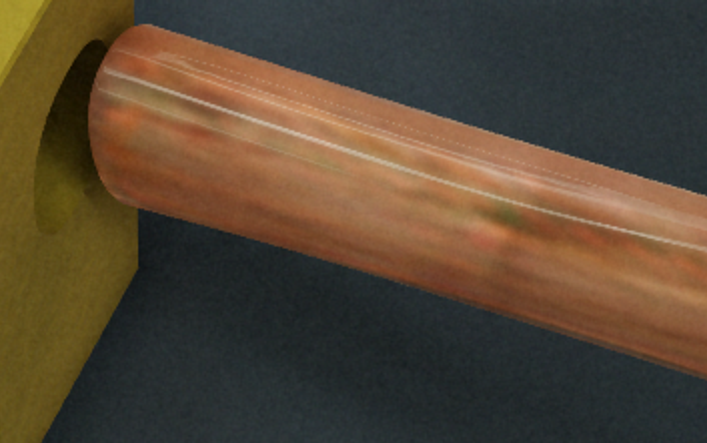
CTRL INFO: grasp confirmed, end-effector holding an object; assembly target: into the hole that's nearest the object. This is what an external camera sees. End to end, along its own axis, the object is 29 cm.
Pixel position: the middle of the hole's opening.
(72, 139)
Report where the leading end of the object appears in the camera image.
(126, 111)
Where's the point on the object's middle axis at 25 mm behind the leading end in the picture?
(282, 158)
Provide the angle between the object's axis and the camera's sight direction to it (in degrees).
63.0
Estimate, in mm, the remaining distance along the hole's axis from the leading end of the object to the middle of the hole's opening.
4.3 mm
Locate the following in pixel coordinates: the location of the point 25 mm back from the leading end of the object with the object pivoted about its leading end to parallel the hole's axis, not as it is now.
(290, 172)
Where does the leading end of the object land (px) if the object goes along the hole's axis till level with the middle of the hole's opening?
(98, 101)
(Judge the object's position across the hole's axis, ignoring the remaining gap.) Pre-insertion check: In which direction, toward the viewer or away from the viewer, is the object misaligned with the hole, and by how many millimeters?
Away from the viewer, 5.8 mm
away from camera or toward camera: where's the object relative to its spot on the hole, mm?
away from camera, 5.8 mm
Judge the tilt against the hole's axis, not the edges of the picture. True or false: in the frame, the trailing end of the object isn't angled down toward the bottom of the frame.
True
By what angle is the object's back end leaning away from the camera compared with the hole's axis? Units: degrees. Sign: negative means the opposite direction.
-12.2
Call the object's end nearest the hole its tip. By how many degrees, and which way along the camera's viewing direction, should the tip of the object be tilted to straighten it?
12.2° toward the camera
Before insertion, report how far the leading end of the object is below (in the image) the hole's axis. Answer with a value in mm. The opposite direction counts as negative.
-6.1
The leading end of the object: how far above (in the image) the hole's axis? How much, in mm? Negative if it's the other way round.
6.1
